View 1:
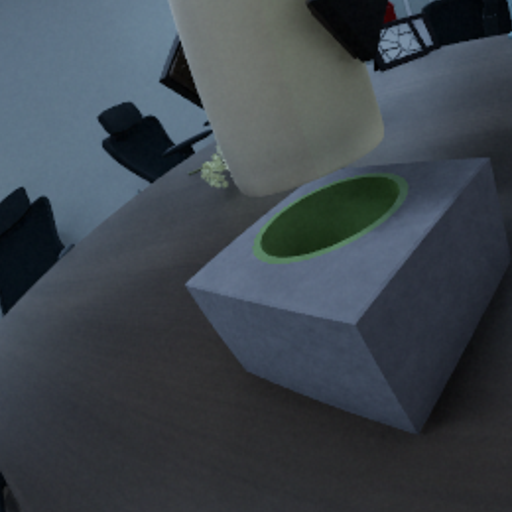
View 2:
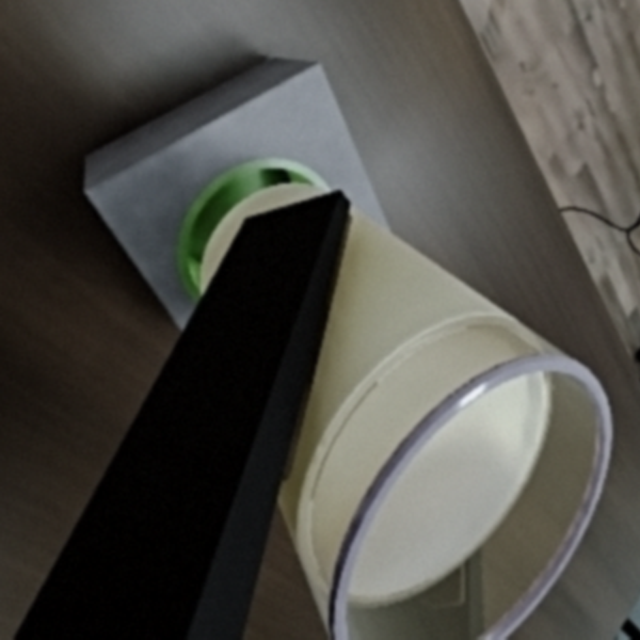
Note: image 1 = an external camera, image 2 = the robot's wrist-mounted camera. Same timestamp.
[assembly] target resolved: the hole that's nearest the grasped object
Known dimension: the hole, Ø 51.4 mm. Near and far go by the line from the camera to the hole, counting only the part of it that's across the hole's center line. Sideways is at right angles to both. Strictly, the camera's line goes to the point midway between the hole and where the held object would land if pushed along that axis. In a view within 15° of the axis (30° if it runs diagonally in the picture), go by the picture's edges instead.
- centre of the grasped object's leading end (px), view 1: (312, 161)
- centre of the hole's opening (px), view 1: (327, 212)
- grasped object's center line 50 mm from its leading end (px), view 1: (261, 13)
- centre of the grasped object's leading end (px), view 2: (282, 260)
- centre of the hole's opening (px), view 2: (265, 241)
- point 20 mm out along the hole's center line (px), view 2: (287, 267)
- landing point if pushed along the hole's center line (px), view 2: (261, 236)
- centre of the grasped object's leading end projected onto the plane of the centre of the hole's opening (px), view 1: (333, 211)

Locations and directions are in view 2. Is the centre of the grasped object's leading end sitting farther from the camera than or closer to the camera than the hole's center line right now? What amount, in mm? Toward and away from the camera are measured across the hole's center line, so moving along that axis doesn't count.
closer, 2 mm

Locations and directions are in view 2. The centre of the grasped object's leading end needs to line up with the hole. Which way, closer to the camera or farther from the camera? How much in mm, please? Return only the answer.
farther, 2 mm

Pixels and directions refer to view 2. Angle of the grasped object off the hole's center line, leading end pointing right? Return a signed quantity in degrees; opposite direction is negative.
1

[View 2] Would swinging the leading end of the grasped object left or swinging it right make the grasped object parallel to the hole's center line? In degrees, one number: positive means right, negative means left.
-1

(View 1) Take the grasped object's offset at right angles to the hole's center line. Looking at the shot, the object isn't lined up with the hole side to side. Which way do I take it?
Left

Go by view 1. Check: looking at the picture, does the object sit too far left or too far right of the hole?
Too far right
